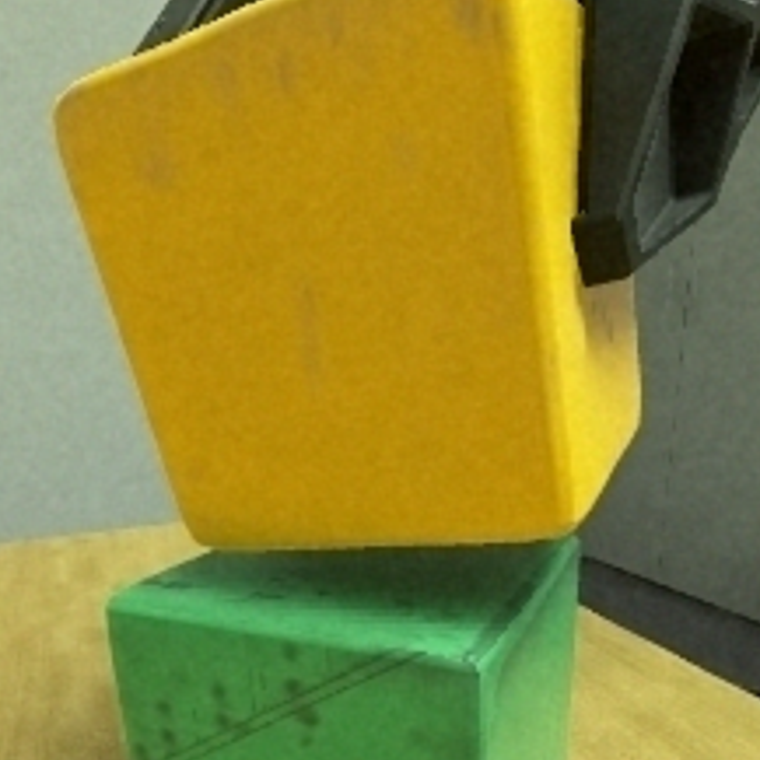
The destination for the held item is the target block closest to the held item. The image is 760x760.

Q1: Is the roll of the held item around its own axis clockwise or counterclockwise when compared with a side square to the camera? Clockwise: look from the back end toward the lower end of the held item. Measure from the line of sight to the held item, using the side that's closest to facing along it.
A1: Clockwise
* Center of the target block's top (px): [370, 558]

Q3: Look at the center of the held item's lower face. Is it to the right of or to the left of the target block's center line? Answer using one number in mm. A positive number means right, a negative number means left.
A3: +8

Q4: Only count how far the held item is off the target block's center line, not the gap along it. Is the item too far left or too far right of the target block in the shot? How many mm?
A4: Right, 8 mm

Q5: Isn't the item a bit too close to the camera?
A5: No

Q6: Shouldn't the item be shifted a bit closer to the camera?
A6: Yes

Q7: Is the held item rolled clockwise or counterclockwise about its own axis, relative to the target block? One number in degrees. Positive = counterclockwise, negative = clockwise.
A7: -1

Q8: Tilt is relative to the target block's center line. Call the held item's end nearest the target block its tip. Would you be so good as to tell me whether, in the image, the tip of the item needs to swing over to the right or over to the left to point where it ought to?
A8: It needs to swing 10° over to the left.

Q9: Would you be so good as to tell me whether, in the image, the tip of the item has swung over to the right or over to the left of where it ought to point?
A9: It has swung 10° over to the right.
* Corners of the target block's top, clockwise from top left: [90, 595], [310, 504], [584, 529], [485, 660]
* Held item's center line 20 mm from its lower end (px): [405, 298]
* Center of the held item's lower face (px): [439, 485]

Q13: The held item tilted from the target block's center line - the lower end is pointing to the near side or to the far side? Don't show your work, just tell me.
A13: Far side
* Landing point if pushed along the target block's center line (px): [440, 548]
